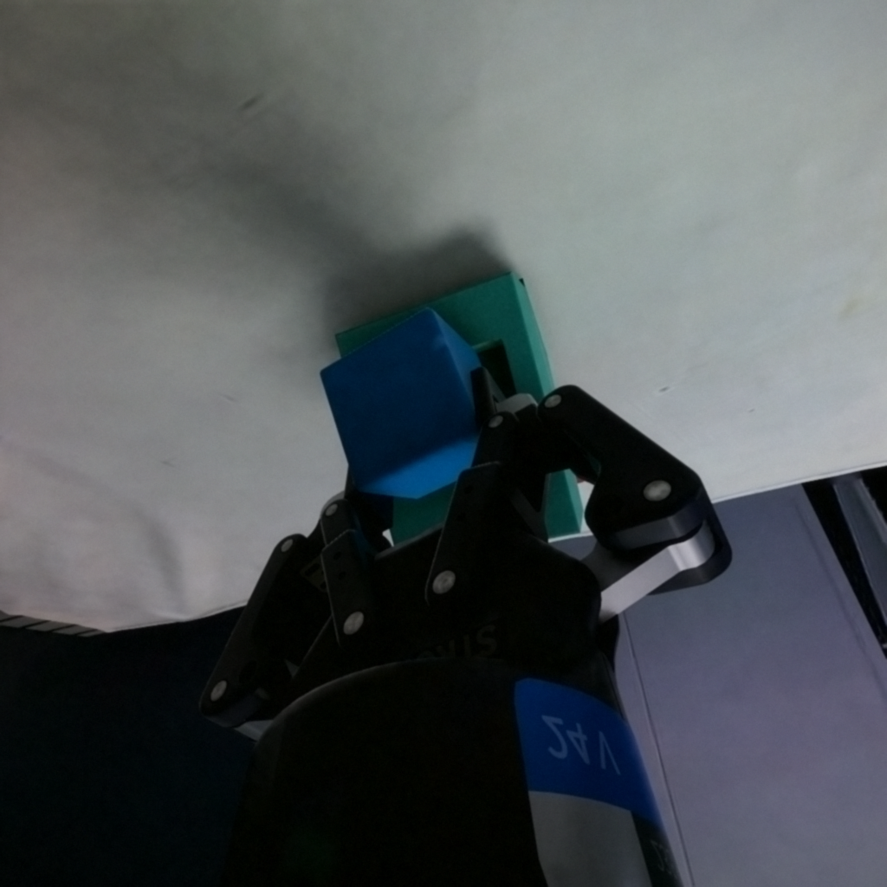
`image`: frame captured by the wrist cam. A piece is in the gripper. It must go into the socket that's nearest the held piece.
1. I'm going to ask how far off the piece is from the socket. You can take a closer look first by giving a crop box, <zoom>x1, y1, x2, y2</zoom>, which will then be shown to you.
<zoom>260, 240, 580, 560</zoom>
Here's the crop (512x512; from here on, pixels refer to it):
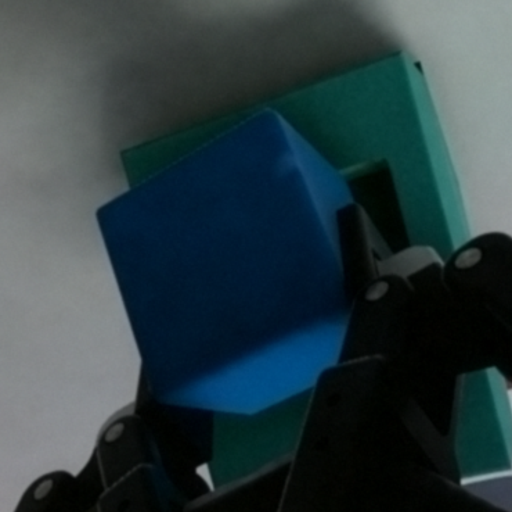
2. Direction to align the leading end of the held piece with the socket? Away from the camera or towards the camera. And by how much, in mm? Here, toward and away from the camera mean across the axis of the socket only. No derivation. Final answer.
6.5 mm towards
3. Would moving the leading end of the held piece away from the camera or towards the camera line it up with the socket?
towards
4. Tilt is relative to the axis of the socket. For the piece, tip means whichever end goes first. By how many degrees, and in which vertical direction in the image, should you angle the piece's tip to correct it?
16° up
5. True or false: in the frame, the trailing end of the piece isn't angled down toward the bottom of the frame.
True
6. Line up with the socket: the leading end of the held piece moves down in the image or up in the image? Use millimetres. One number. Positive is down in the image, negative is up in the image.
-4.6
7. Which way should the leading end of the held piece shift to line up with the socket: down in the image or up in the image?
up
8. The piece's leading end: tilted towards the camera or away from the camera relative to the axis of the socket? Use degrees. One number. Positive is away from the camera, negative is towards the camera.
-2
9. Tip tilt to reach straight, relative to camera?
2° away from the camera.
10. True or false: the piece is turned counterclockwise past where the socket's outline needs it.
True
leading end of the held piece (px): (297, 295)
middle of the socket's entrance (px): (323, 271)
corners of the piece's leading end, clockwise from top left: (194, 256), (344, 175), (414, 340), (250, 416)
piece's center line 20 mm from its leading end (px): (266, 281)
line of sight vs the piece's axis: 25°
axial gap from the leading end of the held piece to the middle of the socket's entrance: 8.3 mm
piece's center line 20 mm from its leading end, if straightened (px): (274, 302)
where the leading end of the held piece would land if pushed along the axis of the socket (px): (305, 293)
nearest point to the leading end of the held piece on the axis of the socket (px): (315, 273)
